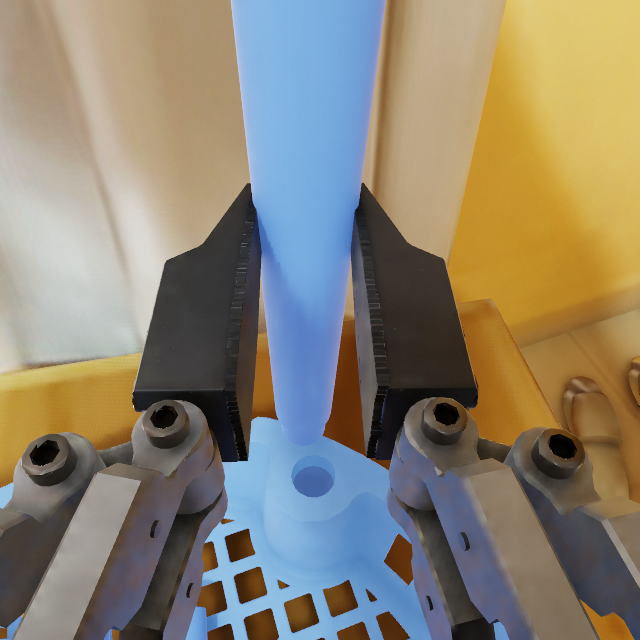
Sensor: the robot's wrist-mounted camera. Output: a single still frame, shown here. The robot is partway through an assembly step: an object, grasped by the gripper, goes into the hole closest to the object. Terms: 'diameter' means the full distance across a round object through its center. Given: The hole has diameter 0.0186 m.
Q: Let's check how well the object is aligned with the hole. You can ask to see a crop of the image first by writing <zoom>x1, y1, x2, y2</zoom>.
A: <zoom>150, 280, 420, 550</zoom>
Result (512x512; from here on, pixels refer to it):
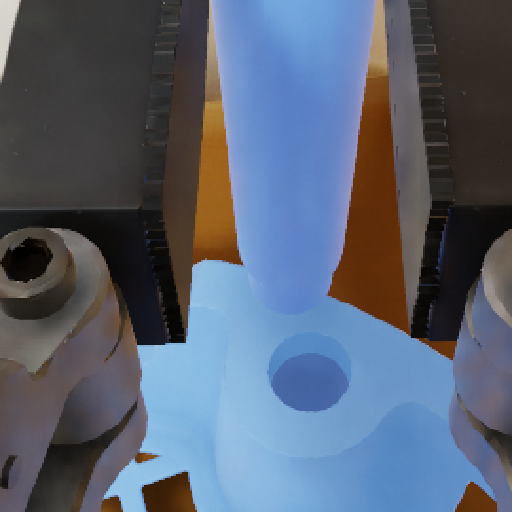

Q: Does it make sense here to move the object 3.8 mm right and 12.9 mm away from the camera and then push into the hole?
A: Not yet. That move goes the wrong way. Swing the object's top 8 degrees away from the camera, pivoting on its lower end. Move the object 3.8 mm right and 12.9 mm toward the camera. Then guide it straight in.

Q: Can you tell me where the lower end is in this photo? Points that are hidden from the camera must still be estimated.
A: (290, 275)

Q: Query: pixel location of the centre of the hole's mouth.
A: (309, 370)

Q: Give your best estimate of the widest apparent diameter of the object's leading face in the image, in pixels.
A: 83

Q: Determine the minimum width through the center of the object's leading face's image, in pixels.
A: 79

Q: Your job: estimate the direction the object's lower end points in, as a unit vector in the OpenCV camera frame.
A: [-0.03, 0.51, 0.86]

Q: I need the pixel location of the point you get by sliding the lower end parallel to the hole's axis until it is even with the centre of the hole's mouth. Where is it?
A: (292, 318)
